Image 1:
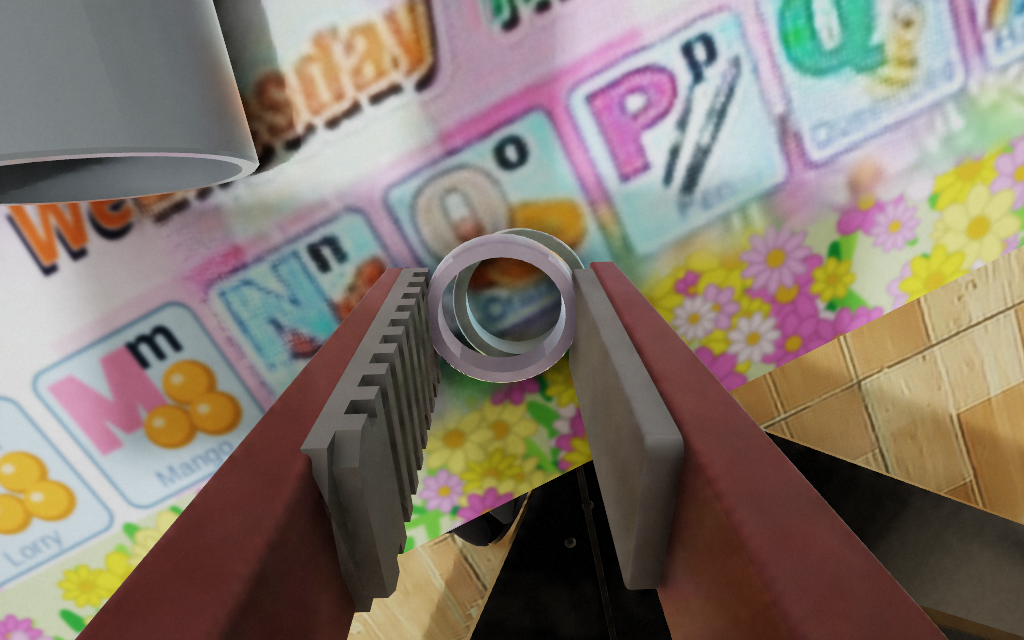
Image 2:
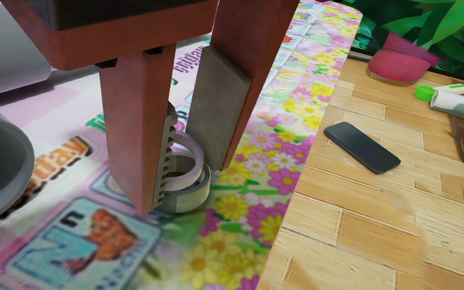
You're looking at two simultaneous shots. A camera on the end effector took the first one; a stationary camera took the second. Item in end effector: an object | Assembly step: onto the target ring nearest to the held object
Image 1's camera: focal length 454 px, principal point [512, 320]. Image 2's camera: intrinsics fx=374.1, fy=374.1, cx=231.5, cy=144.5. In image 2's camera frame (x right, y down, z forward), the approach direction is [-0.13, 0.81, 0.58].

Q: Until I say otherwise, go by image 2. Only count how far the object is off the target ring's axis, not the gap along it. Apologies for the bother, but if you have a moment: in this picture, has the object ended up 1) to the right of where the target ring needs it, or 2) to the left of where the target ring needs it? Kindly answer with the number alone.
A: 2
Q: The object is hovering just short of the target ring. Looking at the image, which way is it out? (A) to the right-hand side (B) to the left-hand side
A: B
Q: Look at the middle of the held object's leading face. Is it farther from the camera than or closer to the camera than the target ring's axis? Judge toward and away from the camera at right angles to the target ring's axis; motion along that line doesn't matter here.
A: Closer
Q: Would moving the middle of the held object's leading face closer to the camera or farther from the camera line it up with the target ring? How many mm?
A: 2.2 mm farther
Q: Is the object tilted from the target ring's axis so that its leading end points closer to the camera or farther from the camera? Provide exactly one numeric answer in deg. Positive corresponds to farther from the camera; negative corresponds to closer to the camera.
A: 12
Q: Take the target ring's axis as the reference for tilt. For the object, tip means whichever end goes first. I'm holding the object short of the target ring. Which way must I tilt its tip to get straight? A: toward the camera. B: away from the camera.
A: A
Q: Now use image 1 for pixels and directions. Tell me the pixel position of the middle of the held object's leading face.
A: [501, 305]
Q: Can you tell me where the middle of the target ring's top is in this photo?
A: [522, 299]
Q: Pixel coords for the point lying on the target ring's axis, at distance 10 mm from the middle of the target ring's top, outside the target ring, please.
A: [529, 311]
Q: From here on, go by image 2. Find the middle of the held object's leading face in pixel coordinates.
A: [167, 162]
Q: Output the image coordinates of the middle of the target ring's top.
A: [176, 171]
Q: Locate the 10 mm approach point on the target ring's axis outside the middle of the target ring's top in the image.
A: [177, 149]
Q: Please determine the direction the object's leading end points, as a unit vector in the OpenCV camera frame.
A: [-0.23, 0.65, 0.72]
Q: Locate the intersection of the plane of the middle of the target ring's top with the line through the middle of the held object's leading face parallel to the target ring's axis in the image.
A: [167, 175]
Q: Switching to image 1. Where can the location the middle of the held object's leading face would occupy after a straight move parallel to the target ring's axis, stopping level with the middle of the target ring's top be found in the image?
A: [499, 299]
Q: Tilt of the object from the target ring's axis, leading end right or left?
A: Right
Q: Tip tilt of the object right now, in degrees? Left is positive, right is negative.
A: -3°
